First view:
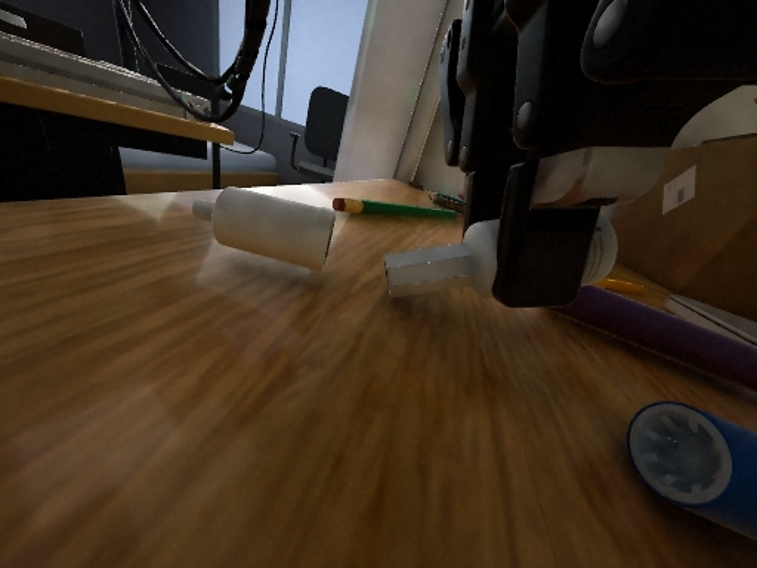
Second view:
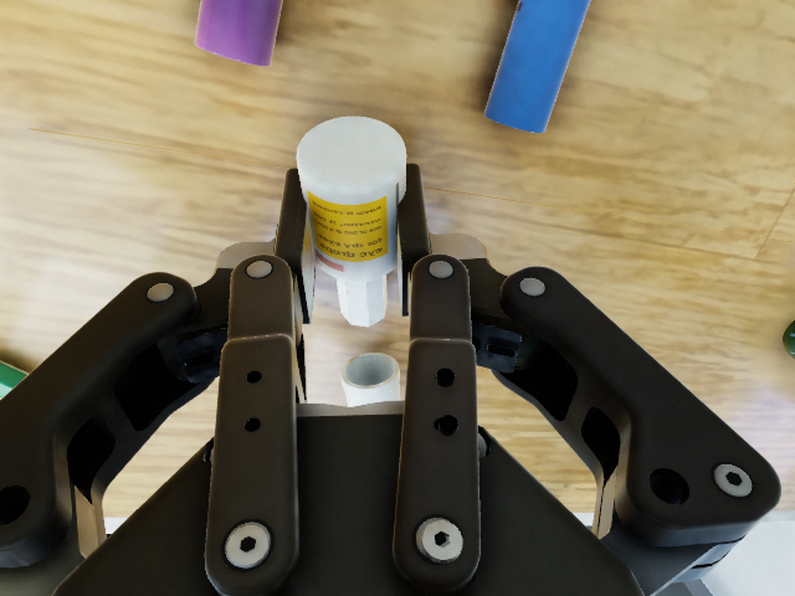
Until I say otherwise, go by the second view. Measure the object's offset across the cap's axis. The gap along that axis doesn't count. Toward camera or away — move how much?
5.9 mm toward the camera.

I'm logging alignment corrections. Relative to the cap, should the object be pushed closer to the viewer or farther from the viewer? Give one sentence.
It should be pushed closer to the viewer.

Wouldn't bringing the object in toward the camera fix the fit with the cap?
Yes

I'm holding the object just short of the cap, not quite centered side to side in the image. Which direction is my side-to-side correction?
Leftward.

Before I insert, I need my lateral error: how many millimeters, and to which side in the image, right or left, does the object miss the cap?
0.9 mm, right

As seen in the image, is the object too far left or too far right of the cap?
Too far right

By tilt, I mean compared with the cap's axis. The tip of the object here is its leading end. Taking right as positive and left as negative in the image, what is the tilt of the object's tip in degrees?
-2°

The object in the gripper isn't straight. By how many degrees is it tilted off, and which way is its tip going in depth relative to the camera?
24°, tip away from the camera

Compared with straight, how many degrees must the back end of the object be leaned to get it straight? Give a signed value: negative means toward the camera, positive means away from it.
+24°

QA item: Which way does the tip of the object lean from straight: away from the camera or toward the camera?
The tip leans 24° away from the camera.
